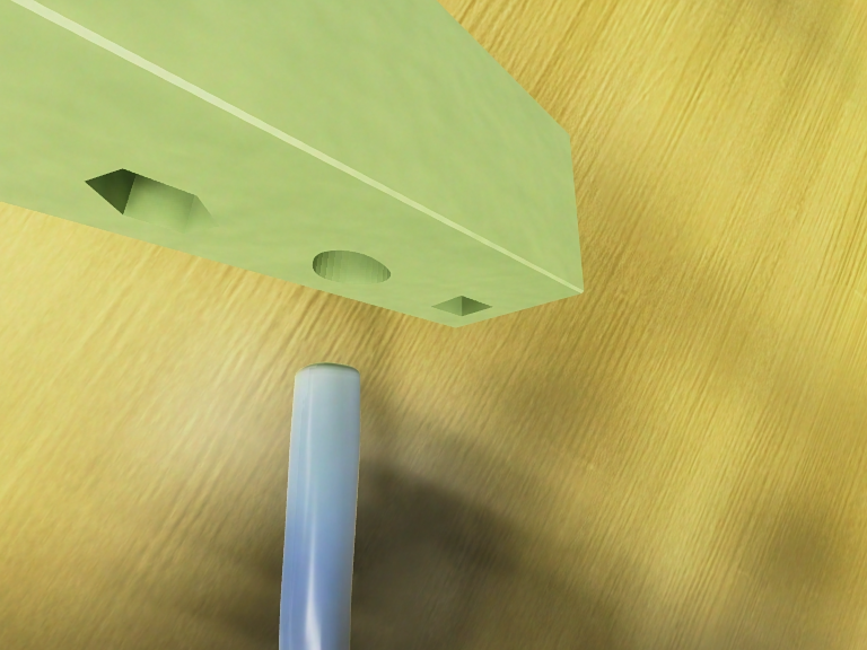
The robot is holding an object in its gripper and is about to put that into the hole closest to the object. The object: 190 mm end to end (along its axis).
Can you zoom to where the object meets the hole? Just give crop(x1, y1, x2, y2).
crop(160, 120, 690, 650)
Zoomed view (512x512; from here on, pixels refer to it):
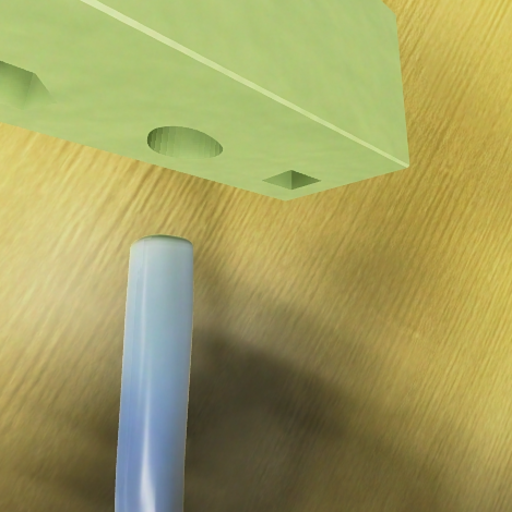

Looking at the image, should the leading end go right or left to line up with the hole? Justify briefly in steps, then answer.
Leading end at [161, 236], hole at [184, 145]
Gap along the axis ≈ 19.5 mm
Pushed straight in, it lands at [170, 159]
Its miss has a component of 11.8 px left
Scale that way ≈ 4.32 px/mm
Offset = 11.8 / 4.32 = 2.7 mm
=> right

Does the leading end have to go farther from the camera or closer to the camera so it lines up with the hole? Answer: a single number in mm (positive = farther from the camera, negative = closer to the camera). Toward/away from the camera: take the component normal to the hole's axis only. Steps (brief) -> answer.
Leading end at [161, 236], hole at [184, 145]
Gap along the axis ≈ 19.5 mm
Pushed straight in, it lands at [170, 159]
Its miss has a component of 16.5 px farther from the camera
Scale that way ≈ 1.61 px/mm
Offset = 16.5 / 1.61 = 10.2 mm
=> -10.2

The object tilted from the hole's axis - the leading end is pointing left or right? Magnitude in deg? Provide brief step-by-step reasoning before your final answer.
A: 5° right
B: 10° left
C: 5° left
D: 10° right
Leading end at [161, 236]
30 mm back along its center line: [157, 374]
If it were straight, that would be at [144, 376]
The difference has a component of 12.2 px right
At about 4.9 px/mm, that's 12.2 / 4.9 = 2.5 mm
Its rear end leans asin(2.5 / 30) = 5° that way, so its leading end points left
=> C
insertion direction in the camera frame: [0.03, -0.96, 0.28]
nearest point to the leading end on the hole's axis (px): [174, 229]
